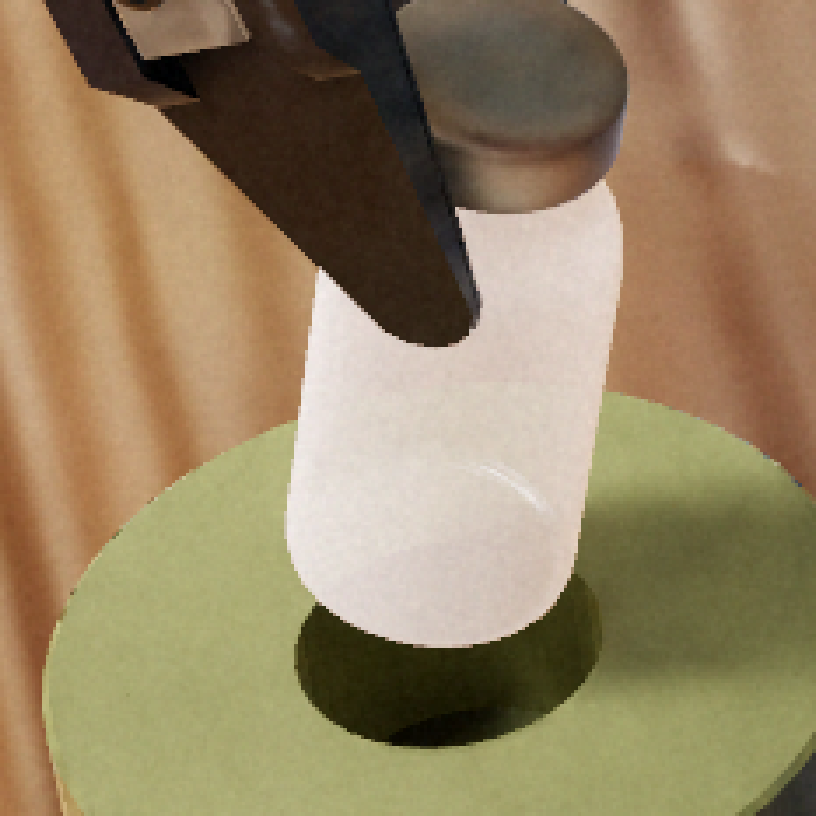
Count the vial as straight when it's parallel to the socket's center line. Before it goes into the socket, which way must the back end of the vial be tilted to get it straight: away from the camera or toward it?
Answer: The back end must be tilted 5° away from the camera.

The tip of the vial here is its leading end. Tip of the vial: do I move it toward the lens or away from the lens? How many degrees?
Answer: Toward the lens, 5°

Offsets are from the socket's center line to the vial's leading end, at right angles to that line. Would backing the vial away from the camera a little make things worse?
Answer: Yes

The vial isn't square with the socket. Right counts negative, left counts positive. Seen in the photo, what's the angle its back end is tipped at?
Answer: -13°

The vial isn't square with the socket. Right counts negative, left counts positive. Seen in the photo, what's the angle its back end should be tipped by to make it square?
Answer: 13°
